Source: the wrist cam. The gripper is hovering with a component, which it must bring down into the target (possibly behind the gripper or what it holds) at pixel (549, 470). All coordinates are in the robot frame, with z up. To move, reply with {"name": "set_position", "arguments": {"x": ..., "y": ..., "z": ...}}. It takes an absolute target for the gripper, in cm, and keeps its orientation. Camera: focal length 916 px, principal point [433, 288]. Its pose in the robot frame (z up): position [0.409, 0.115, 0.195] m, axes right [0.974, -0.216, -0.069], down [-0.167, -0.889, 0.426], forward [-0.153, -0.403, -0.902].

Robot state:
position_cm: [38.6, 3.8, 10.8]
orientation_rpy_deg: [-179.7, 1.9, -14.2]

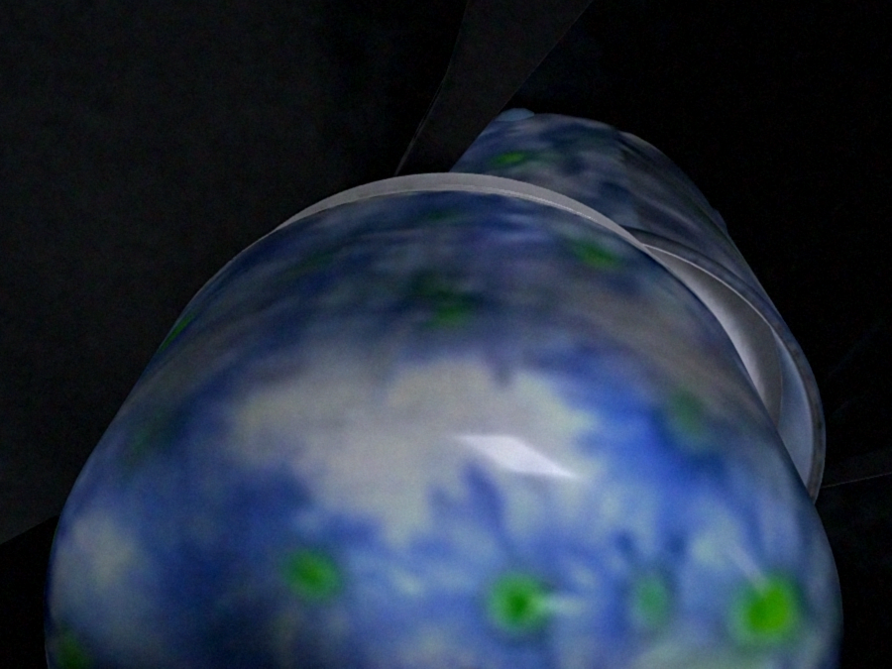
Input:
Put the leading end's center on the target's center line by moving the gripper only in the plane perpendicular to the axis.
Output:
{"name": "set_position", "arguments": {"x": 39.9, "y": 2.4, "z": 10.8}}
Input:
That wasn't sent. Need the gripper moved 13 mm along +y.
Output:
{"name": "set_position", "arguments": {"x": 38.6, "y": 5.1, "z": 10.8}}
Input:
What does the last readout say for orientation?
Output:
[-179.7, 1.9, -14.2]
